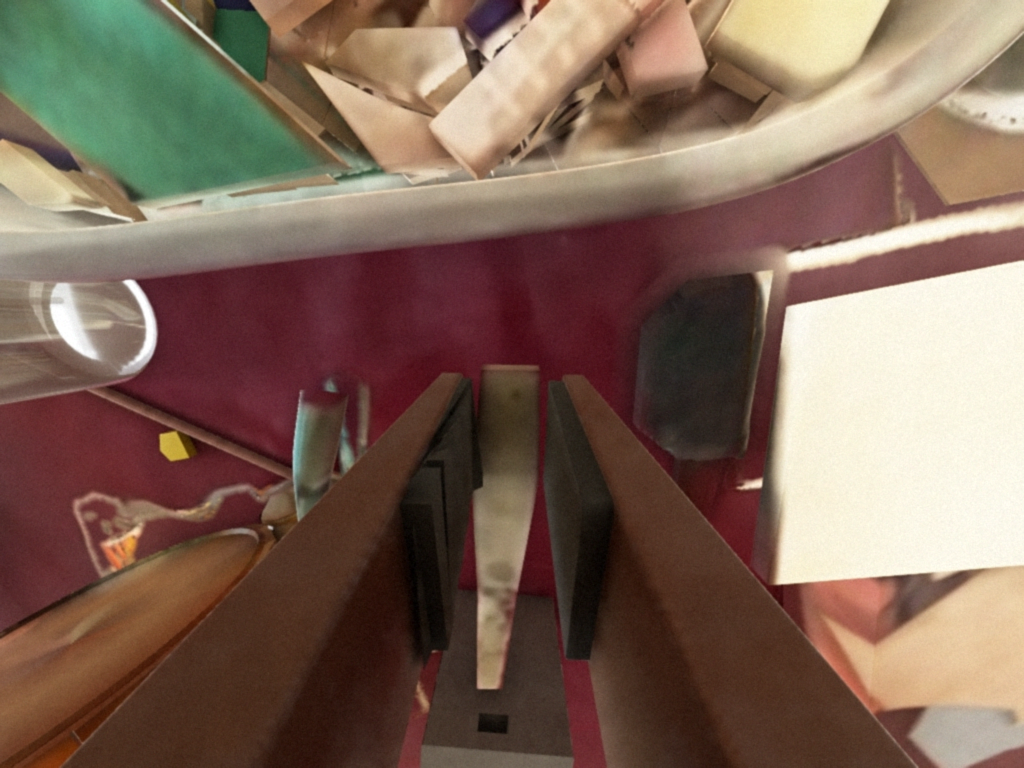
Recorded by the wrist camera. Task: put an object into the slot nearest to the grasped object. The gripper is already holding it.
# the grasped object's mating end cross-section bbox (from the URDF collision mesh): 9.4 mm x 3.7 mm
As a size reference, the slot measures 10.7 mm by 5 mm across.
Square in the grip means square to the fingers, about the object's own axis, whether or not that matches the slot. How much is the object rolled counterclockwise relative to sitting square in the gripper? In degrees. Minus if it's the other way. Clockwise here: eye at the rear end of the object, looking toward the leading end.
1
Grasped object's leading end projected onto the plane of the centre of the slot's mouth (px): [486, 712]
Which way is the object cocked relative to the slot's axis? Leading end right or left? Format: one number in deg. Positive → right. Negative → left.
1
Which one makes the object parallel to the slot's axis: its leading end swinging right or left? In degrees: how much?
Left, 1 degree
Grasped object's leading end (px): [489, 682]
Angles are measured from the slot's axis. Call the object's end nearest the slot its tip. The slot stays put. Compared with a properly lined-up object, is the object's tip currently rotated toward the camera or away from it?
The tip is rotated 8° away from the camera.
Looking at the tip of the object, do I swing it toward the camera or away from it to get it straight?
Toward
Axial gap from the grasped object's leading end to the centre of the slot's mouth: 1.44 cm
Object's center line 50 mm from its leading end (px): [496, 581]
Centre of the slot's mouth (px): [493, 723]
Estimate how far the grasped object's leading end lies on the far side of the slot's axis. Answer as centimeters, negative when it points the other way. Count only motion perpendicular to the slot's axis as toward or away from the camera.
0.26
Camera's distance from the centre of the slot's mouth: 16.0 cm
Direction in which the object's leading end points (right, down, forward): [-0.06, 0.94, 0.35]
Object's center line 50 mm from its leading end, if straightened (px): [502, 561]
